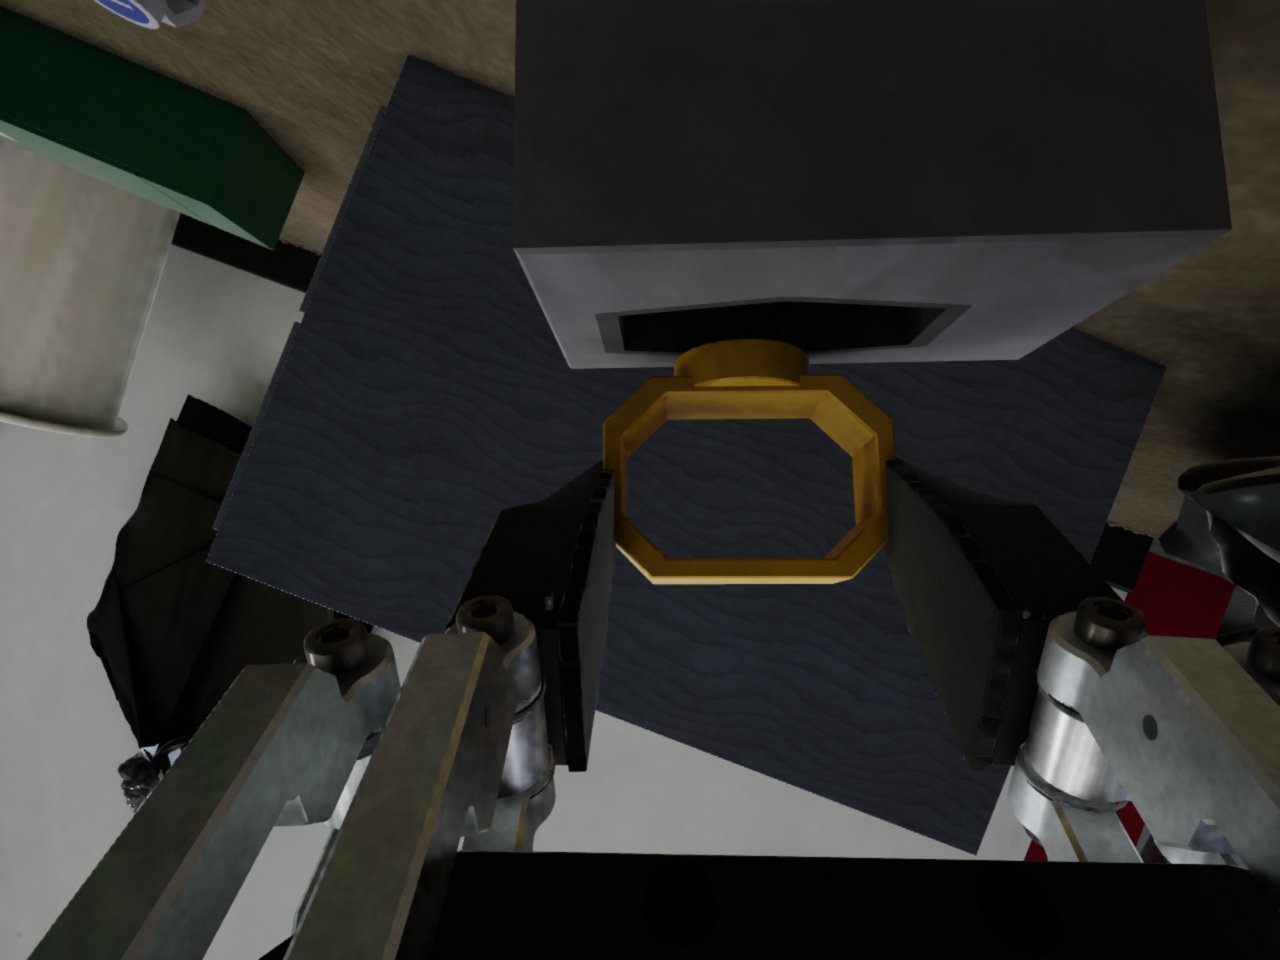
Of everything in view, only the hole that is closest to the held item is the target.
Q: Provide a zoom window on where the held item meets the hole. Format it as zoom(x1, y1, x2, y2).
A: zoom(370, 120, 1120, 870)
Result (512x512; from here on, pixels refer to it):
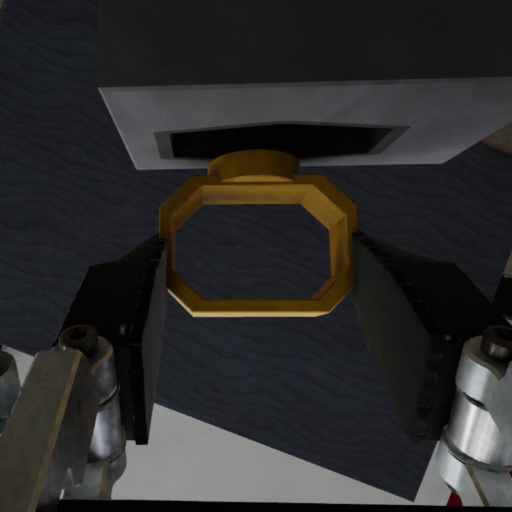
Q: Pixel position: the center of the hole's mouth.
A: [274, 144]
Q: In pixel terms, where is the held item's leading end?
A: [253, 166]
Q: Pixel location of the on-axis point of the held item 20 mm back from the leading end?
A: [255, 240]
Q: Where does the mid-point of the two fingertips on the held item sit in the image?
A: [253, 239]
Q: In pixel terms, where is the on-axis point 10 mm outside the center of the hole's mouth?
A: [276, 183]
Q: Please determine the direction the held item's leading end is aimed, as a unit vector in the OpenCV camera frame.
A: [0.00, -0.98, 0.20]
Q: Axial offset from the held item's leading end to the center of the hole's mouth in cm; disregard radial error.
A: 0.32 cm
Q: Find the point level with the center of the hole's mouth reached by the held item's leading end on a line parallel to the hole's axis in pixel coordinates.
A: [252, 154]
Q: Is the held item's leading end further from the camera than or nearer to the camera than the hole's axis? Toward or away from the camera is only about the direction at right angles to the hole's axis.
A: further
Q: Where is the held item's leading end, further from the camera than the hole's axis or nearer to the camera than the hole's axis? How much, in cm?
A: 0.72 cm further
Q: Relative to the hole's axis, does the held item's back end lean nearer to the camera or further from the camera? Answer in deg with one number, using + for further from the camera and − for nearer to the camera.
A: -4
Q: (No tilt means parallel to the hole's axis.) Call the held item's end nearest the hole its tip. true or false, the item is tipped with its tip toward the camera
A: false
